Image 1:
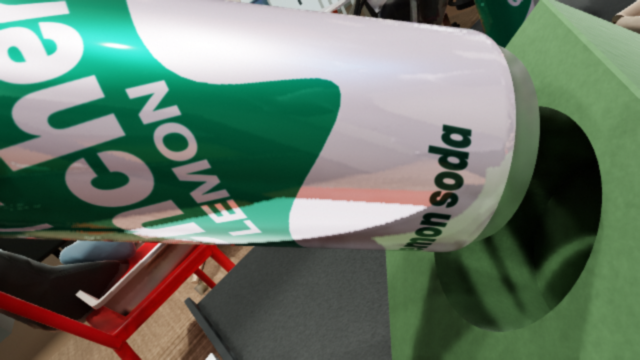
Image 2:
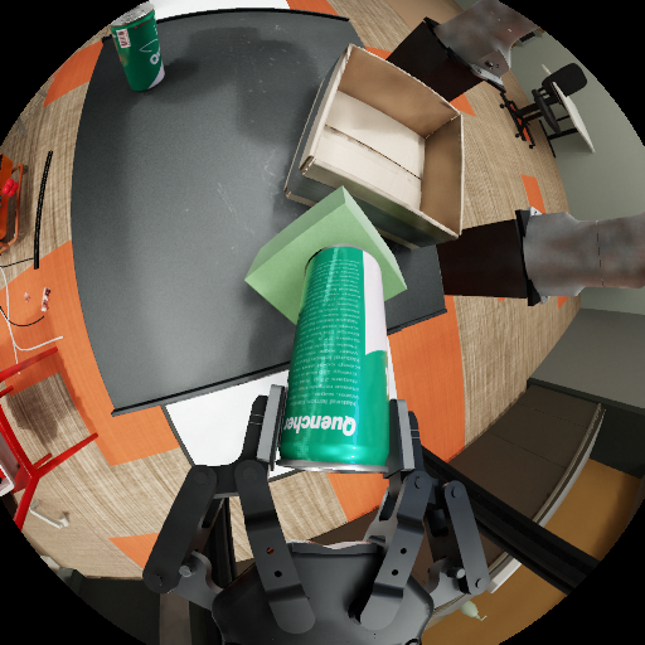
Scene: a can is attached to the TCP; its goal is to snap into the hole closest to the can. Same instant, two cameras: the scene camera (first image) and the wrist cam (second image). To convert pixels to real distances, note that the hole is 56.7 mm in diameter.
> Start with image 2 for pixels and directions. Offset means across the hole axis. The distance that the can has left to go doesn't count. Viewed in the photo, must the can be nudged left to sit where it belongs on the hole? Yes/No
Yes
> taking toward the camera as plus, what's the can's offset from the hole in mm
+14 mm
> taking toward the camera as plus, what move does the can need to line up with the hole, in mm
-14 mm
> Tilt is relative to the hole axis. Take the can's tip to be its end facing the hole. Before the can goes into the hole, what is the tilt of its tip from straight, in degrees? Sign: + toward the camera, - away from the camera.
+11°
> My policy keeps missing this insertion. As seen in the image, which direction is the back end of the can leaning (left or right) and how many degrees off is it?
Left, 4 degrees
